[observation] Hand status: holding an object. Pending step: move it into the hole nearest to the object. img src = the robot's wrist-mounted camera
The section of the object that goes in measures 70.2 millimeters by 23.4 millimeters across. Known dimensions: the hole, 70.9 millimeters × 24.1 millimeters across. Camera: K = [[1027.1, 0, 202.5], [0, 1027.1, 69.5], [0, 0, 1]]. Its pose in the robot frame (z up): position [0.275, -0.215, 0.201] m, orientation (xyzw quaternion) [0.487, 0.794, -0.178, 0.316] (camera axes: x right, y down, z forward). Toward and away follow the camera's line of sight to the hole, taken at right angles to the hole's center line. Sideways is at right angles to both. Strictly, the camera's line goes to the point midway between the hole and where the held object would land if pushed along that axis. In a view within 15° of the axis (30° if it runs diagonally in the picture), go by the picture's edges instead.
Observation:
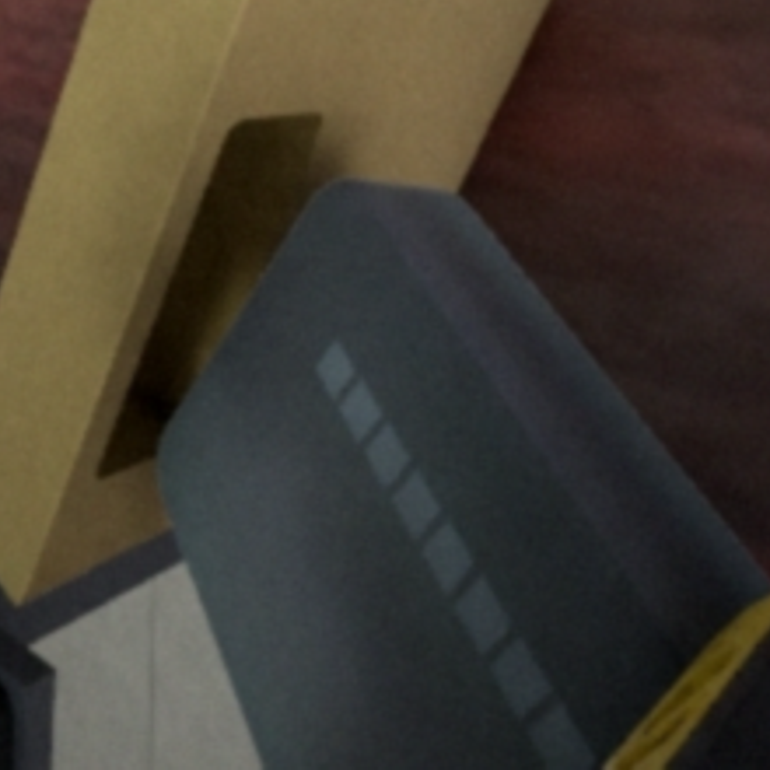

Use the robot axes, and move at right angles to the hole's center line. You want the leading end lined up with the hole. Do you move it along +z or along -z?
+z

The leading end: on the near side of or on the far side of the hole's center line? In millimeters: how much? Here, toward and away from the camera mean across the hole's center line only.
Far side, 4.3 mm

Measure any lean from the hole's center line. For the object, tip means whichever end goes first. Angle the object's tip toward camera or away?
toward

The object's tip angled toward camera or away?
away

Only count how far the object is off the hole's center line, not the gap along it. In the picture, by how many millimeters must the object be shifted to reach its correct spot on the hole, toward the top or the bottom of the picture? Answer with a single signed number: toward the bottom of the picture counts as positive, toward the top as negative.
+6.0 mm

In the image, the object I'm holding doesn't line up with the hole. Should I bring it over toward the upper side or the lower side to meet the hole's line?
lower

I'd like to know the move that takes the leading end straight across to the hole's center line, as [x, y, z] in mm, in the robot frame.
[2.5, 0.0, 6.9]

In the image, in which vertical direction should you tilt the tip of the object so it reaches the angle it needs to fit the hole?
Down

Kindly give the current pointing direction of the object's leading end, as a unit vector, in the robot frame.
[-0.17, -0.94, -0.30]

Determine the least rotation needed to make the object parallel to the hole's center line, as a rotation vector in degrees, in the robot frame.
[-18, 0, 10]

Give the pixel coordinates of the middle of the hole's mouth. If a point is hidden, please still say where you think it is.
(207, 300)

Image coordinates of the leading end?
(284, 319)

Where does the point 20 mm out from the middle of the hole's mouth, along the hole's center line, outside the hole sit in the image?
(293, 377)

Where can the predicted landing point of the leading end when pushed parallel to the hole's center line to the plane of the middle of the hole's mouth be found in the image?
(239, 281)

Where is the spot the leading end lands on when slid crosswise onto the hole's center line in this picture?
(252, 340)
